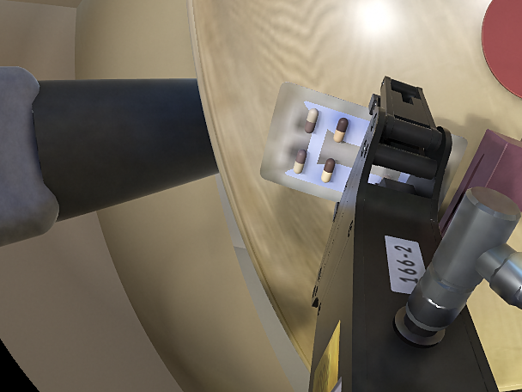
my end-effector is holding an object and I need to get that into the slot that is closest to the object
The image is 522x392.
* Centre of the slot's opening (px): [459, 199]
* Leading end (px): [450, 184]
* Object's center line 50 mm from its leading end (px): [369, 162]
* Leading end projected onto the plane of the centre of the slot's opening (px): [454, 185]
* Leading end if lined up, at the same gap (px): [455, 198]

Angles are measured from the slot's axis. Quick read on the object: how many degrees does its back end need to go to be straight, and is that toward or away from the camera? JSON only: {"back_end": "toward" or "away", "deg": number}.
{"back_end": "toward", "deg": 7}

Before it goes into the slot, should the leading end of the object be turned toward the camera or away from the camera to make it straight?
away

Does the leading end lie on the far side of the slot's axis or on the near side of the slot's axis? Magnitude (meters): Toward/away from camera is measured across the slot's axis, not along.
Far side, 0.0096 m

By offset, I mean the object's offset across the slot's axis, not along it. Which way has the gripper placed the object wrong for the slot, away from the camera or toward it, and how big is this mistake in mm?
Away from the camera, 9.6 mm.
